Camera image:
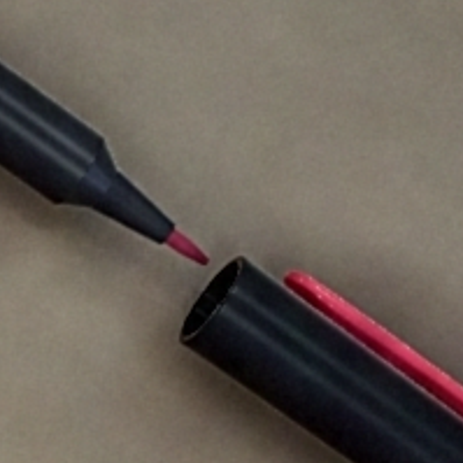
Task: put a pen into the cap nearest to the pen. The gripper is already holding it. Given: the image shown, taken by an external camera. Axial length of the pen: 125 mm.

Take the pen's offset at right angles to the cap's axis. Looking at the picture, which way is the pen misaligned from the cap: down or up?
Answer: Up
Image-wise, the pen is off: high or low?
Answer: High
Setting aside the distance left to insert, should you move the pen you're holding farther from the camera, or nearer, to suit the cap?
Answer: Nearer
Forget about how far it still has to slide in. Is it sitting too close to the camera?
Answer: No
